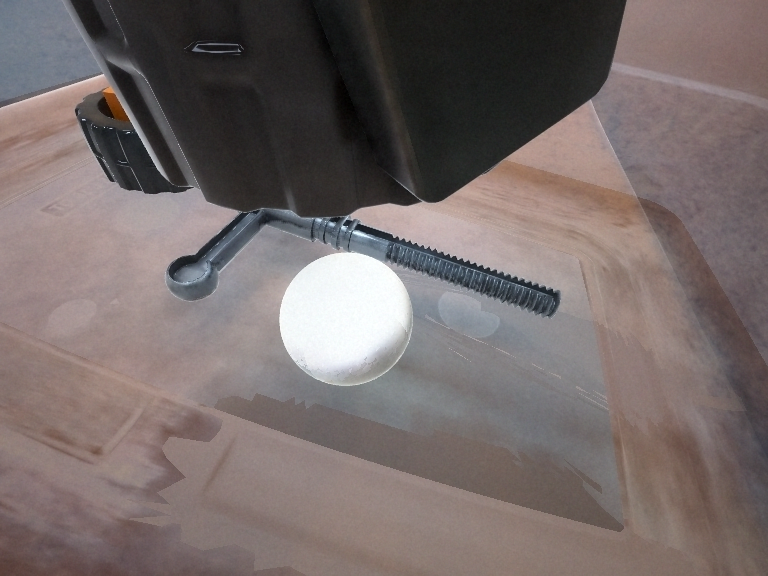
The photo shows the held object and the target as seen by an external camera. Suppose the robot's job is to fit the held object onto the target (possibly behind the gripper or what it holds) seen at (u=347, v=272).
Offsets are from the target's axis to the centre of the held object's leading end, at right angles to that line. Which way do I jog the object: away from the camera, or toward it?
toward
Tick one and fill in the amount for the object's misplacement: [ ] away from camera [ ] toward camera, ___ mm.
Away from camera, 5.5 mm
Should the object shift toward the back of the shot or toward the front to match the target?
Toward the front
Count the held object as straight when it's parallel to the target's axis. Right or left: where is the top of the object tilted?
left
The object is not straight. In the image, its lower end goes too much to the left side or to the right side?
right
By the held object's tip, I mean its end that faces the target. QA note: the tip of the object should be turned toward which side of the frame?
Left
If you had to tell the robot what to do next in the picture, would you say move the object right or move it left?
I'd say move it right.
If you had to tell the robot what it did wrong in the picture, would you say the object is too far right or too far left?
I'd say it's too far left.
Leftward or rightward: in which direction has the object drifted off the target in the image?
Leftward
